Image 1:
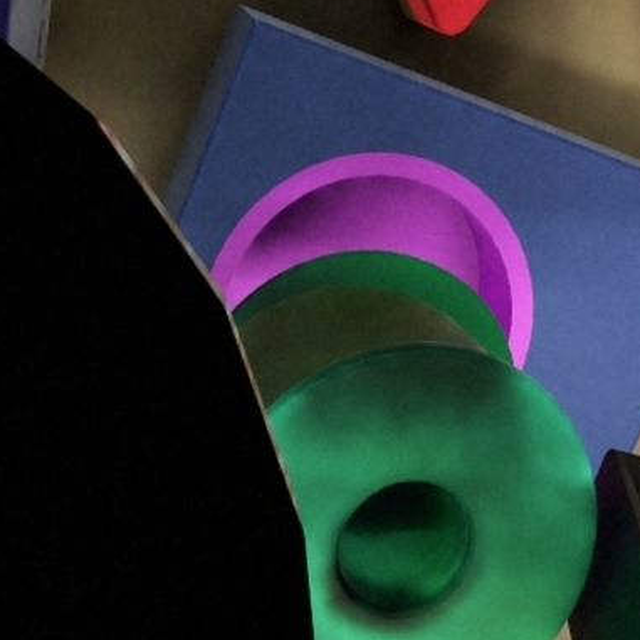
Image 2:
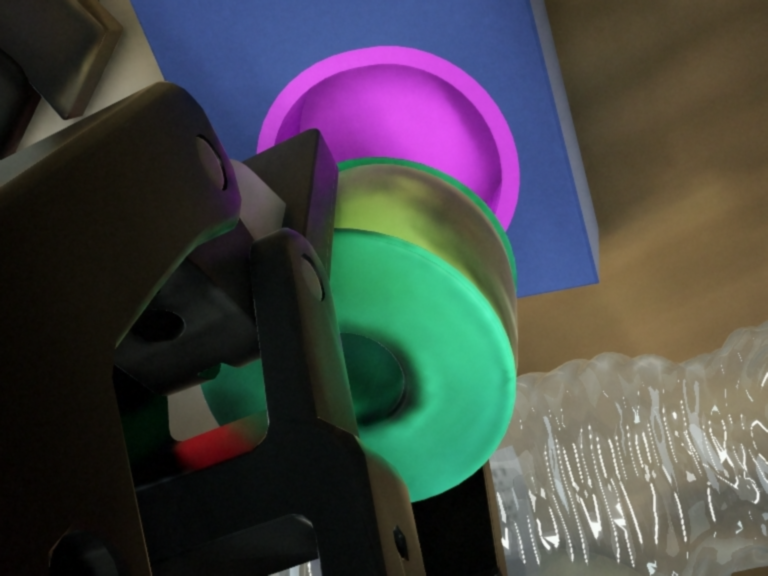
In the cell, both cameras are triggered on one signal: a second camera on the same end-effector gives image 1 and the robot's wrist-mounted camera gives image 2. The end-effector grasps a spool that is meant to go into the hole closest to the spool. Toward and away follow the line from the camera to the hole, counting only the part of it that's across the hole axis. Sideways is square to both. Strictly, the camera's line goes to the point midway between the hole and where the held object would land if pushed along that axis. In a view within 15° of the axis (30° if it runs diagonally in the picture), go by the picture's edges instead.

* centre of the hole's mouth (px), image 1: (367, 325)
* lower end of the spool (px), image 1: (352, 415)
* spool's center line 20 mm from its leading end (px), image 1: (381, 481)
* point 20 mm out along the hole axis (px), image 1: (390, 364)
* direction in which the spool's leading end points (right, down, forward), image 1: [-0.16, -0.27, 0.95]
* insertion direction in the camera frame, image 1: [-0.14, -0.20, 0.97]
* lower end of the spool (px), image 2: (382, 280)
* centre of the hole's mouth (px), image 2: (384, 176)
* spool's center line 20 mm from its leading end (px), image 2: (362, 331)
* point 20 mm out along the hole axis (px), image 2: (364, 214)
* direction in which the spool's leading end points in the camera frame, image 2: [0.16, -0.43, 0.89]
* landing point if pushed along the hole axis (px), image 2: (414, 201)
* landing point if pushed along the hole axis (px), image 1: (316, 338)

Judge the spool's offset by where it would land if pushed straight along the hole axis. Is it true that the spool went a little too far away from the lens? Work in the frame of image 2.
Yes

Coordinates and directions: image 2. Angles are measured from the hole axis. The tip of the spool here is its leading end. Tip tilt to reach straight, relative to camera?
4° toward the camera.

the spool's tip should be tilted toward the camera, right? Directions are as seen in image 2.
yes

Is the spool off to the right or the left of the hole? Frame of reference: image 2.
It's off to the right.
